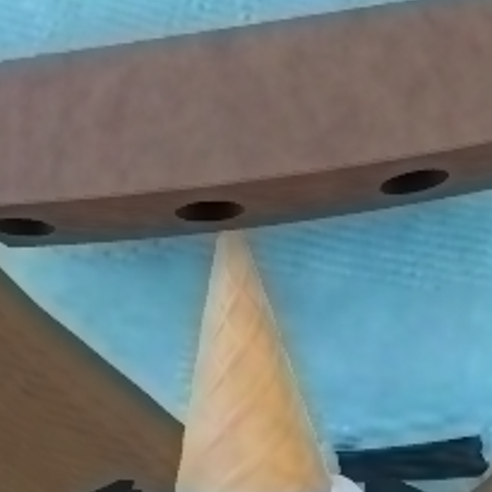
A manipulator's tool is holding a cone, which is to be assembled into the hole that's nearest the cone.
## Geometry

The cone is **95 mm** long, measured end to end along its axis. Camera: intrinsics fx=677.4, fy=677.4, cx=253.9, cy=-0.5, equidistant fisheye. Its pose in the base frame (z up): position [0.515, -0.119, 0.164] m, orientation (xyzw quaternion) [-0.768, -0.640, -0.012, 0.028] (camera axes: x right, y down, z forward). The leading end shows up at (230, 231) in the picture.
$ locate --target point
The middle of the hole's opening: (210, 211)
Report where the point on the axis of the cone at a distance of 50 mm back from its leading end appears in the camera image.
(252, 478)
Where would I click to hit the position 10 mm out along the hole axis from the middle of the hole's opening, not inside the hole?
(213, 259)
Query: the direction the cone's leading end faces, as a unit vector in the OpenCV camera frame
[-0.09, -0.84, 0.54]
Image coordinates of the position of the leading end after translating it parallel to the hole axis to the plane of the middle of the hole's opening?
(229, 212)
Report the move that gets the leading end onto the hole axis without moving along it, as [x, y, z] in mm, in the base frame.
[-1.4, -3.6, 1.5]
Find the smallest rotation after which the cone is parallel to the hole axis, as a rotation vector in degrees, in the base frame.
[0, -2, 0]
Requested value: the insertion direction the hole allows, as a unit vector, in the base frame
[-0.83, 0.09, -0.55]
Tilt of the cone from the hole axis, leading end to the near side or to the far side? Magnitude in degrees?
near side, 2°
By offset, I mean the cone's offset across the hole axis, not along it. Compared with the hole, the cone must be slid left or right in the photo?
Left
